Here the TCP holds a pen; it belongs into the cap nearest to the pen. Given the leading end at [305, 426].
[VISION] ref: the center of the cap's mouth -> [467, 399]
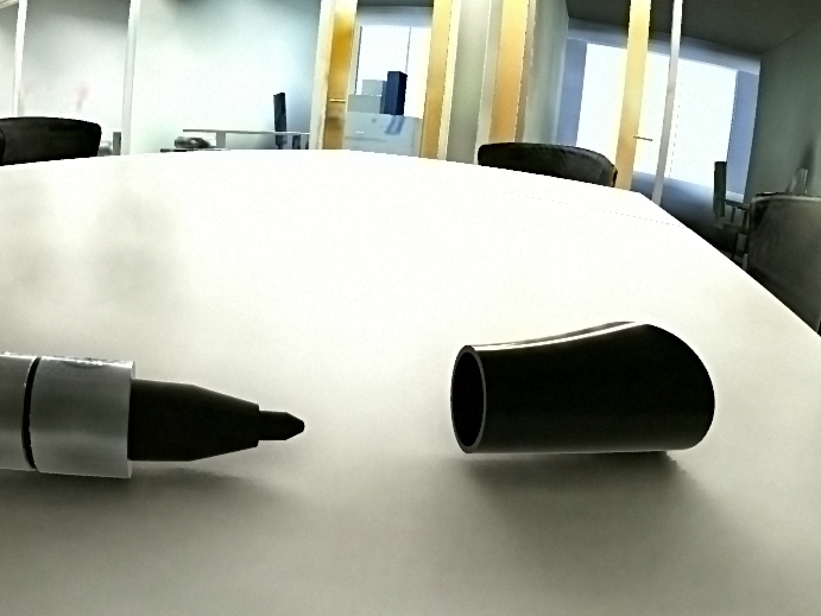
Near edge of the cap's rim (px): [483, 397]
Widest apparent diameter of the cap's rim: 95 px
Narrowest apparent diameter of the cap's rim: 31 px
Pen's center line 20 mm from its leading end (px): [159, 421]
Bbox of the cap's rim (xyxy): [452, 352, 483, 446]
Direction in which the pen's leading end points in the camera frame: [0.94, 0.07, 0.34]
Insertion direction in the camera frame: [0.99, 0.02, 0.16]
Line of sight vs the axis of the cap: 71 degrees
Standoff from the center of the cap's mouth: 22.9 mm
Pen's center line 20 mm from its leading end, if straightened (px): [162, 423]
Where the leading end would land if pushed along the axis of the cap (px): [463, 424]
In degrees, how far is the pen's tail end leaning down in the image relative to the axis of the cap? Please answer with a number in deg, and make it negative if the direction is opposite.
-1
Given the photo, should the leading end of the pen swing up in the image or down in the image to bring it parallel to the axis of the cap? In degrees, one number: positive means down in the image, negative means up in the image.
-1
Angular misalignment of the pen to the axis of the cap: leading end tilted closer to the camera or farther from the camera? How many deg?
11 degrees farther
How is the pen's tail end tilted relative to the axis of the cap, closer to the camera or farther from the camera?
Closer
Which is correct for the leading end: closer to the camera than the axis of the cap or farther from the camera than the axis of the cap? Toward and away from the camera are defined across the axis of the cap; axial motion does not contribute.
Farther
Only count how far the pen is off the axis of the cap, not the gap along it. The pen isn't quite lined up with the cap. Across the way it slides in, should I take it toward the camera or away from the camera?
toward
